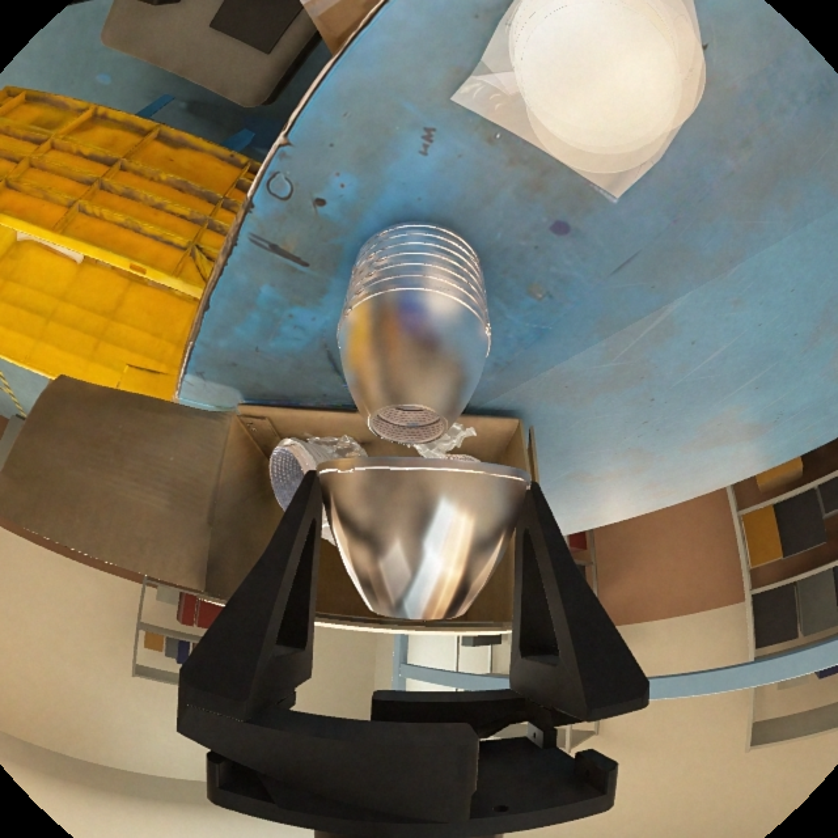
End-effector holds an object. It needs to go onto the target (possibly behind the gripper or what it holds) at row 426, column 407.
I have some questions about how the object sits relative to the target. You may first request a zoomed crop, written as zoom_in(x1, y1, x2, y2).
zoom_in(240, 310, 640, 710)
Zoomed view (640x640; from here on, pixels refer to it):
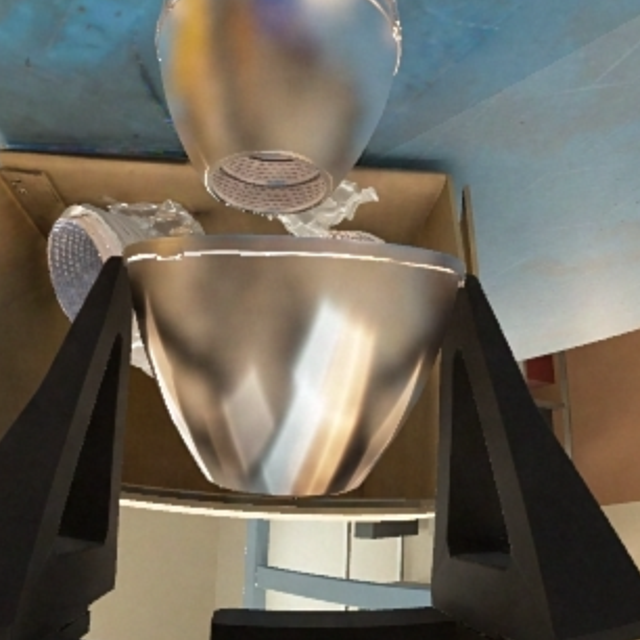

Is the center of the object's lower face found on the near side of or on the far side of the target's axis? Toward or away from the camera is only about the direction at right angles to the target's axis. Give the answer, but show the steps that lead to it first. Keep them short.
Leading end at (293, 266), target at (268, 186)
Gap along the axis ≈ 25.7 mm
Pushed straight on, it lands at (297, 162)
Its miss has a component of 25.9 px to the near side
Scale that way ≈ 2.13 px/mm
Offset = 25.9 / 2.13 = 12.2 mm
Answer: near side

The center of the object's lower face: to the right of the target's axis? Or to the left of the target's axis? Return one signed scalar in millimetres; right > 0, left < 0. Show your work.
Leading end at (293, 266), target at (268, 186)
Gap along the axis ≈ 25.7 mm
Pushed straight on, it lands at (297, 162)
Its miss has a component of 27.7 px right
Scale that way ≈ 4.18 px/mm
Offset = 27.7 / 4.18 = 6.6 mm
Answer: +6.6

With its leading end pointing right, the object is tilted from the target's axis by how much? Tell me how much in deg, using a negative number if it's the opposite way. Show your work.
Leading end at (293, 266)
30 mm back along its center line: (286, 409)
If it were straight, that would be at (287, 408)
The difference has a component of 0.4 px right
At about 5.02 px/mm, that's 0.4 / 5.02 = 0.1 mm
Its tail end leans asin(0.1 / 30) = 0° that way
Answer: 0

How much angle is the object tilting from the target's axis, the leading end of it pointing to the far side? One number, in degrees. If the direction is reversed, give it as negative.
-14

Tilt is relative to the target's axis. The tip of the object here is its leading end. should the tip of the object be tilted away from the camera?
yes
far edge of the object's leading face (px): (289, 283)
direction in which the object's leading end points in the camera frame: [0.05, -0.96, 0.28]
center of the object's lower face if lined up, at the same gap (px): (262, 284)
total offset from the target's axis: 13.9 mm
